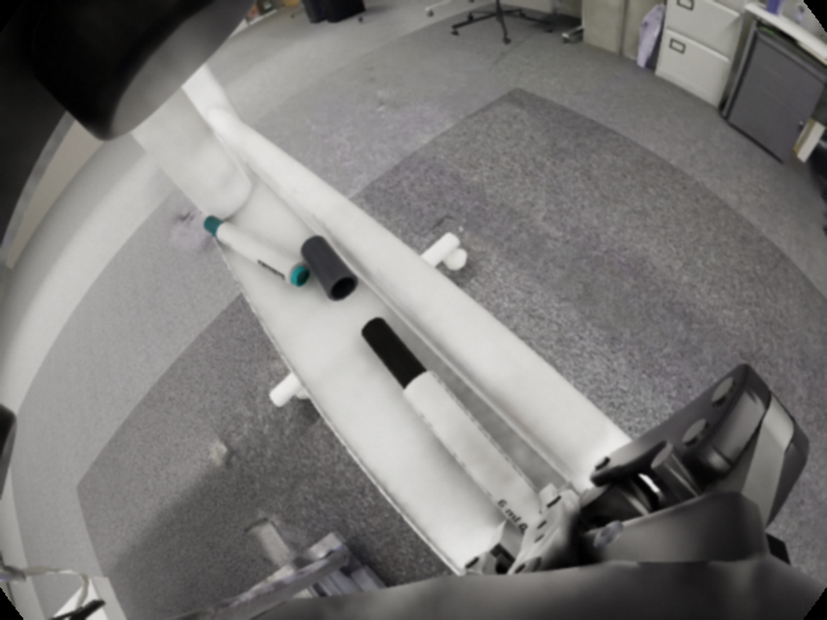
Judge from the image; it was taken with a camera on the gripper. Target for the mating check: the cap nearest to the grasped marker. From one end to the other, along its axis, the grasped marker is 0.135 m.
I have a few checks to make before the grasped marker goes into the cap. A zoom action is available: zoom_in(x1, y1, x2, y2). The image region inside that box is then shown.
zoom_in(280, 240, 470, 430)
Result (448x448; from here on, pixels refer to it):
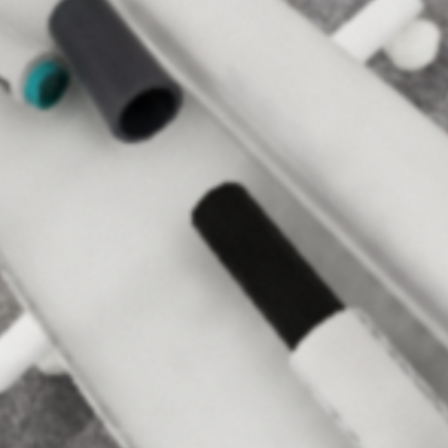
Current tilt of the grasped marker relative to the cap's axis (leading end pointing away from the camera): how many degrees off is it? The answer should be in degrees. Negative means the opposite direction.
0
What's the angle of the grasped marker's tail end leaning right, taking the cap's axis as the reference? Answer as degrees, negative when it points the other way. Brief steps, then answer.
Leading end at (217, 204)
50 mm back along its center line: (362, 381)
If it were straight, that would be at (357, 386)
The difference has a component of 6.7 px right
At about 5.23 px/mm, that's 6.7 / 5.23 = 1.3 mm
Its tail end leans asin(1.3 / 50) = 1° that way, so its leading end points left
So: 1
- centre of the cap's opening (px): (146, 111)
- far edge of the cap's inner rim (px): (158, 126)
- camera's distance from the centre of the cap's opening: 19.4 cm
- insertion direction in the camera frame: [-0.58, -0.67, 0.46]
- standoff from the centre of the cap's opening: 32.8 mm
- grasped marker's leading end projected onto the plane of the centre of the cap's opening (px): (144, 107)
